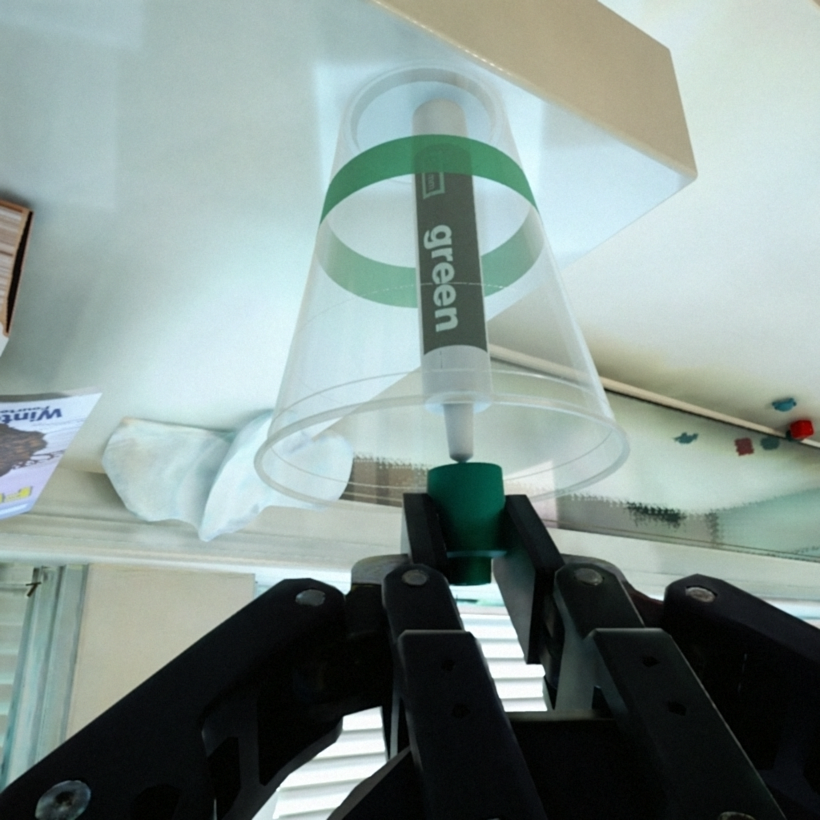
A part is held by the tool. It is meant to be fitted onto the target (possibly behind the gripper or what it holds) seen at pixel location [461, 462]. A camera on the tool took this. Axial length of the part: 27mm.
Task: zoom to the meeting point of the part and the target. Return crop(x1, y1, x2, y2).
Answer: crop(380, 420, 570, 610)
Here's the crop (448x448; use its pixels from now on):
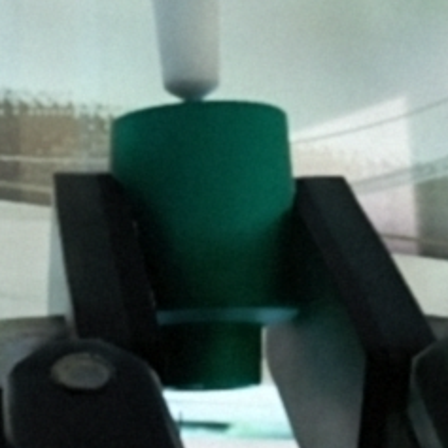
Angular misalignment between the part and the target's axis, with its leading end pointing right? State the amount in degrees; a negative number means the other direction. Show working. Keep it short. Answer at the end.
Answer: Leading end at [197, 116]
20 mm back along its center line: [204, 314]
If it were straight, that would be at [210, 312]
The difference has a component of 5.4 px left
At about 10.24 px/mm, that's 5.4 / 10.24 = 0.5 mm
Its tail end leans asin(0.5 / 20) = 1° that way, so its leading end points right
Answer: +1
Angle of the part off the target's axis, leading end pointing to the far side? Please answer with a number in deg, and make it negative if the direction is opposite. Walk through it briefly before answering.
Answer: If it were straight, the part would be seen about 73° from end-on
It's seen about 77° from end-on
Its tail end leans 77 - 73 = 4° to the far side, so its leading end points to the near side
Answer: -4
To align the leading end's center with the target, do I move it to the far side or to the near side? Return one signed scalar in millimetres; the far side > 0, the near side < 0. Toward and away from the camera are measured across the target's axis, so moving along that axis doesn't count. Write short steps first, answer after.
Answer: Leading end at [197, 116], target at [192, 100]
Gap along the axis ≈ 2.3 mm
Pushed straight on, it lands at [195, 95]
Its miss has a component of 4.8 px to the near side
Scale that way ≈ 2.93 px/mm
Offset = 4.8 / 2.93 = 1.6 mm
Answer: +1.6
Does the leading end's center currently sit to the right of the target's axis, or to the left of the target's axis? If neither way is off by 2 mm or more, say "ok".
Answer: ok
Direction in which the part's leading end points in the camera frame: [-0.01, -0.95, 0.31]
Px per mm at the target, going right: 9.7
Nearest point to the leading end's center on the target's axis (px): [193, 121]
